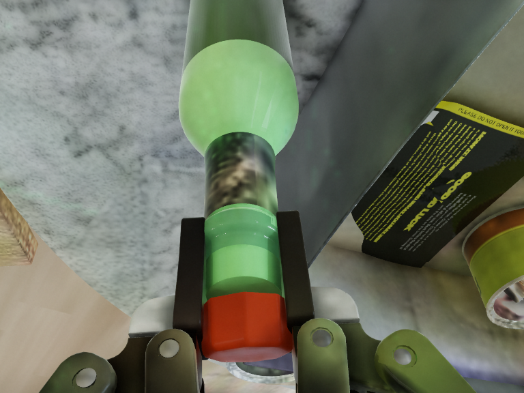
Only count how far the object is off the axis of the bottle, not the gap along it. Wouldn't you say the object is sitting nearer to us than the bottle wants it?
Yes
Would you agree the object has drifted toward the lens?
Yes
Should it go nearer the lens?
No
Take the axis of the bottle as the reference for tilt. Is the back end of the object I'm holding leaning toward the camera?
No.
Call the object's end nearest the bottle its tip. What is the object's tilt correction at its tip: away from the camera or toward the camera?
The tip needs 16° away from the camera.
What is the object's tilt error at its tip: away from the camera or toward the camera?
The tip is off by 16° toward the camera.
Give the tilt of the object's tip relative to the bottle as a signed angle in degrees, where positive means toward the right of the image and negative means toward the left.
-2°
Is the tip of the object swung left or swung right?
It's swung left.
